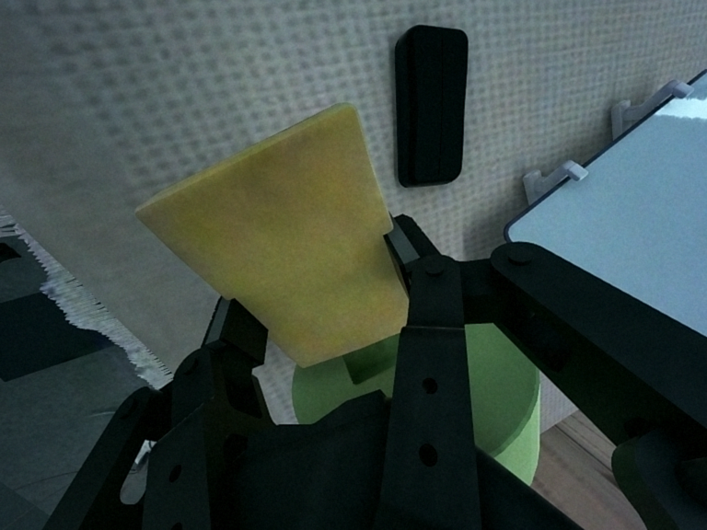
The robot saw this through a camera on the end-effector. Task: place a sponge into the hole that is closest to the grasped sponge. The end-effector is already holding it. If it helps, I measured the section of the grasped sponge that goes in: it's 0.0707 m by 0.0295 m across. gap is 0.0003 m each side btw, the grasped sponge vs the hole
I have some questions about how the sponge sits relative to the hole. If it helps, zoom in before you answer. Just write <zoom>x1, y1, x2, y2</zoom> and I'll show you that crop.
<zoom>210, 80, 640, 510</zoom>
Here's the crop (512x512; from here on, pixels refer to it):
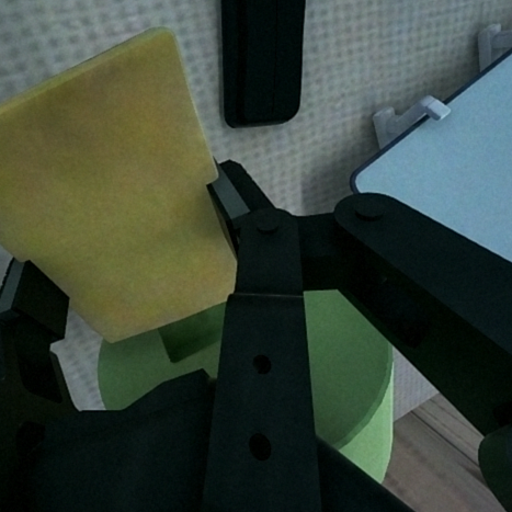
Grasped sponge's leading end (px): (175, 295)
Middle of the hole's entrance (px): (223, 312)
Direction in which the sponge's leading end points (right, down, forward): [0.36, 0.72, 0.59]
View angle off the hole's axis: 48°
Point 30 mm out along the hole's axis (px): (209, 266)
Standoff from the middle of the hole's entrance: 24.1 mm
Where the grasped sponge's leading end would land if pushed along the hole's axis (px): (188, 332)
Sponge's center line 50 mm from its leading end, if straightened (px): (142, 200)

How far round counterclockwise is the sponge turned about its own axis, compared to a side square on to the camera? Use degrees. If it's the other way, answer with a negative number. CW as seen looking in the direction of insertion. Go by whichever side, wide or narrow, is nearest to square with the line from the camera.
-16

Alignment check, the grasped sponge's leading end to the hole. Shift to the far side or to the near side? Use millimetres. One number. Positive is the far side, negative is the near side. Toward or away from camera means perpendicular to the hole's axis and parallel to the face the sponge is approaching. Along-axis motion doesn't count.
5.8

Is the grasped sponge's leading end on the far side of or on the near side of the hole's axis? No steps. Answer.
Near side

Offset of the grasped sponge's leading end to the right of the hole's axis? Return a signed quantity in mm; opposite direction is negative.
-20.3

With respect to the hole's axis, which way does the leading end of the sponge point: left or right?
Right

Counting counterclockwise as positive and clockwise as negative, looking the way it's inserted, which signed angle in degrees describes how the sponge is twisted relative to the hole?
-15°

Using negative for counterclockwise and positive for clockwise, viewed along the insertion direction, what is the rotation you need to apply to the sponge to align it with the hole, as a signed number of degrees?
-15°

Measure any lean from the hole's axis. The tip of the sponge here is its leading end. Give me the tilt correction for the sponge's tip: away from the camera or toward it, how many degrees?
Toward the camera, 16°

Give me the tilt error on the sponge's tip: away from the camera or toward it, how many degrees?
Away from the camera, 16°
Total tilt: 17°
